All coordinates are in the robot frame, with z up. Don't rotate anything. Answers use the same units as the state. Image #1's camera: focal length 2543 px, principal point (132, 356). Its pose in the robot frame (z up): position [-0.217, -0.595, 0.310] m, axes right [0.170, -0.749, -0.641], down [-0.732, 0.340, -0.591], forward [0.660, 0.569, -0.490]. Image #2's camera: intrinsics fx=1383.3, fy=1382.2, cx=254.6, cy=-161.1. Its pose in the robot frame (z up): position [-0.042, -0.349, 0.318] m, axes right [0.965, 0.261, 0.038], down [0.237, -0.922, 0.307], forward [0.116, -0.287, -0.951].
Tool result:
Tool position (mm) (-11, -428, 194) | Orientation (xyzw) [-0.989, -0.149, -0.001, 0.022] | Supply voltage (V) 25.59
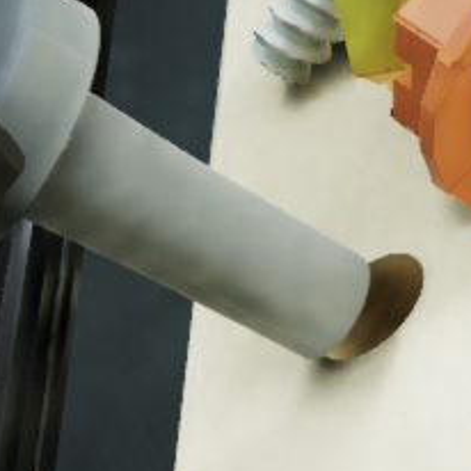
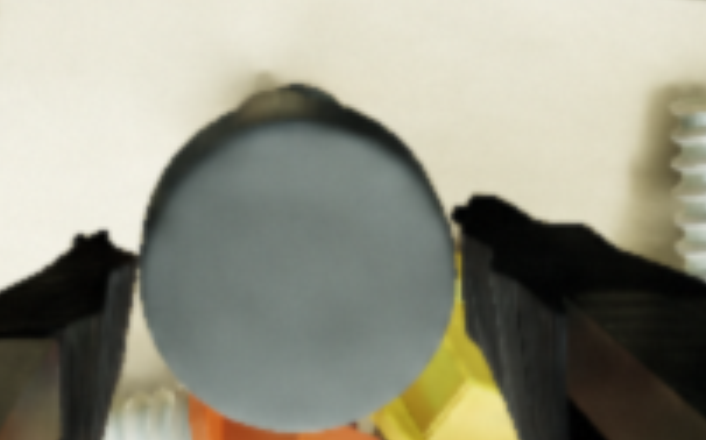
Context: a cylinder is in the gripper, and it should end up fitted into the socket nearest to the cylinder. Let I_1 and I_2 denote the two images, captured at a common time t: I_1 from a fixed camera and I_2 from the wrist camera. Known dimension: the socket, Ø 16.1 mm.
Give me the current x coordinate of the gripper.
-11

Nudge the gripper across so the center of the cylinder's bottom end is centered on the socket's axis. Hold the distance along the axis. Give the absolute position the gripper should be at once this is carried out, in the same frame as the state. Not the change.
(-7, -429, 194)
